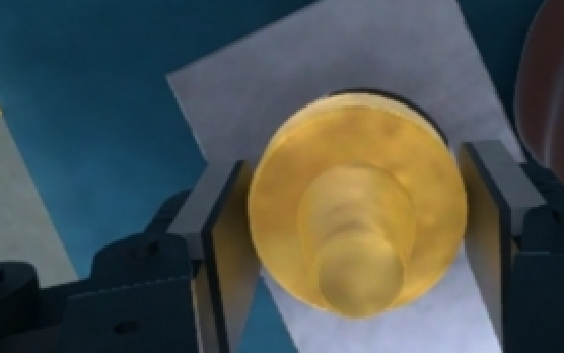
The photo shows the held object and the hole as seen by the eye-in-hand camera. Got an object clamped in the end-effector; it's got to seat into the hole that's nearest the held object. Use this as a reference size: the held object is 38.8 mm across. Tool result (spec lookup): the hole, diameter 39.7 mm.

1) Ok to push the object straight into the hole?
Not yet. Tilt the object's rear end 4.1° left and 6.5° toward the top of the picture, pivoting on its leading end. Move the object 0.6 mm right. Then push it straight in.
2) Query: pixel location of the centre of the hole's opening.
(361,184)
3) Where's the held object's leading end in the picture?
(356,190)
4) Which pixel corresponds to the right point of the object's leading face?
(455,190)
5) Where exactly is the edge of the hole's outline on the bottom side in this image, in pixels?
(360,278)
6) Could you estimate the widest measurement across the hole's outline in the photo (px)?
193 px
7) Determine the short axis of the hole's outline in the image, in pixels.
188 px
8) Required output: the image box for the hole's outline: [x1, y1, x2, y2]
[267, 88, 458, 277]
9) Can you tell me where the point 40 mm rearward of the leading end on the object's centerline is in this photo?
(357,265)
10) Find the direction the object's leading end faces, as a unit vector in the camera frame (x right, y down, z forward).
[0.04, -0.25, 0.97]
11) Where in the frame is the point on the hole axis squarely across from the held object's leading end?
(359,190)
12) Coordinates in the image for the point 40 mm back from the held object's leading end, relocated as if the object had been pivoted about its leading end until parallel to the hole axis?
(337,235)
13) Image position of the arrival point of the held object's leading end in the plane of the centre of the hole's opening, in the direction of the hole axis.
(358,184)
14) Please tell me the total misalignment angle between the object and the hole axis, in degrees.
7.7°
